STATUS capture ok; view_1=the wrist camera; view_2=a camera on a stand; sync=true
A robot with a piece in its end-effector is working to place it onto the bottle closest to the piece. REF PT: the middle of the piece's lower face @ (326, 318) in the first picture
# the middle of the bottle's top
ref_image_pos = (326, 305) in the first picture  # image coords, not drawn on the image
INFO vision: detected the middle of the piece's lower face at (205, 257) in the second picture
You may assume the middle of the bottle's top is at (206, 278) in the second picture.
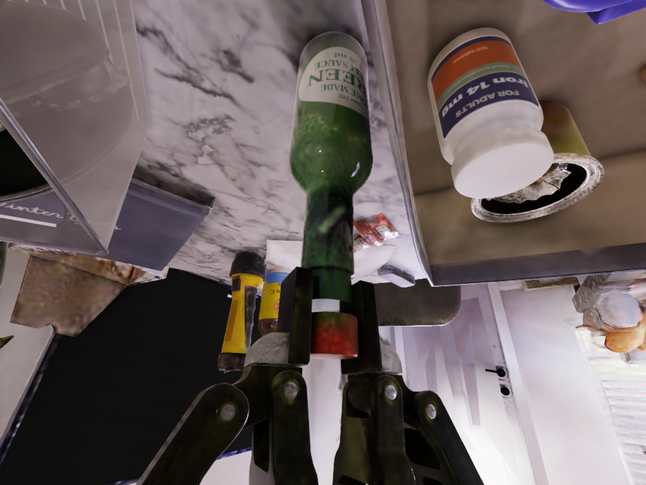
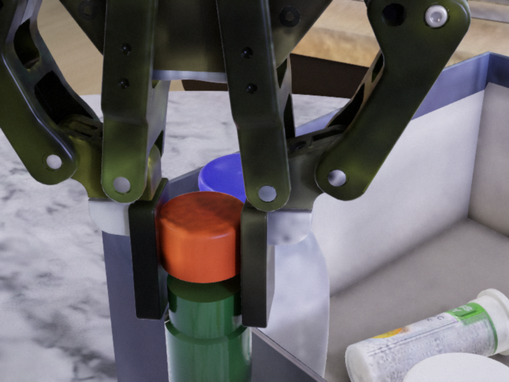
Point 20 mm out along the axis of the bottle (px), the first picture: (324, 353)
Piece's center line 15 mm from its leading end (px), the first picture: (326, 356)
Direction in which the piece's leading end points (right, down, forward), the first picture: [0.02, -0.88, 0.47]
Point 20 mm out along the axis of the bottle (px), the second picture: (203, 219)
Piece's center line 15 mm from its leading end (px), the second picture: (203, 212)
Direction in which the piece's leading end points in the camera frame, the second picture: [0.01, 0.87, 0.48]
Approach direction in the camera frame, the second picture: [0.01, 0.86, 0.52]
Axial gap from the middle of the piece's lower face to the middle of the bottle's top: 0.0060 m
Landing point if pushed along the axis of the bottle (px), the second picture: (206, 274)
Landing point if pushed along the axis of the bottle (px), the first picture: (327, 304)
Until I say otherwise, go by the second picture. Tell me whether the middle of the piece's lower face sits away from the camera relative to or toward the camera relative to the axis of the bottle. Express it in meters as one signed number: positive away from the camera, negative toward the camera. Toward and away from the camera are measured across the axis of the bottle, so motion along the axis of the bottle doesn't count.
0.0017
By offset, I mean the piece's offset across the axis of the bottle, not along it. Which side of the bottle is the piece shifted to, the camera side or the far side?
The far side, 1.7 mm.
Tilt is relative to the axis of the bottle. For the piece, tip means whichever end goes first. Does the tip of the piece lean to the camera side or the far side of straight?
It leans to the camera side, by 2°.
